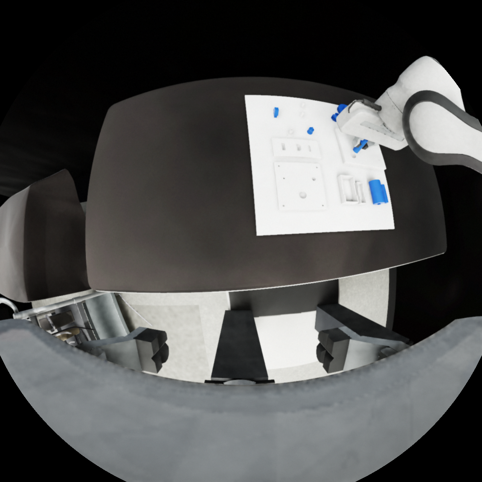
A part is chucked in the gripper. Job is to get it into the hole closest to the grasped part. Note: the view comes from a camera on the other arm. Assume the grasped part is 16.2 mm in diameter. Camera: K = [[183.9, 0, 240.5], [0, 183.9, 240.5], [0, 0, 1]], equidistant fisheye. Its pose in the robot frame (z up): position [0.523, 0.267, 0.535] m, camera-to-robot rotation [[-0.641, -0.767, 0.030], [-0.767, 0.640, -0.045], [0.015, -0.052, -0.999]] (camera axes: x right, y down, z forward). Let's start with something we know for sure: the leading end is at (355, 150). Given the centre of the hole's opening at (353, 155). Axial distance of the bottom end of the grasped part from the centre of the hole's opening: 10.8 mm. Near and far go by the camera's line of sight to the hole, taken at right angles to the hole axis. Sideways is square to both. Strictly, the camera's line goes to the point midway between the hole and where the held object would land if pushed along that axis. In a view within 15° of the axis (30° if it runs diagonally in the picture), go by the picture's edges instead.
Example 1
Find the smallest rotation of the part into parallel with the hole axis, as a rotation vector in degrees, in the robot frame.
[-11, -7, 0]
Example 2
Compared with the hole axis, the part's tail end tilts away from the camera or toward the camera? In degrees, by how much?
11° away
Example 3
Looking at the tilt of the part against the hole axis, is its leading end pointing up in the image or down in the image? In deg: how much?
7° down
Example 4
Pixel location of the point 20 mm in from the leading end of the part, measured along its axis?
(359, 146)
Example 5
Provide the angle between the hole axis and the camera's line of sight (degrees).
47
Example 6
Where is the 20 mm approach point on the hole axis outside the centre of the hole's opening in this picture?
(357, 151)
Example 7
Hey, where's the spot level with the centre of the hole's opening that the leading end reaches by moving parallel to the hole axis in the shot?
(353, 152)
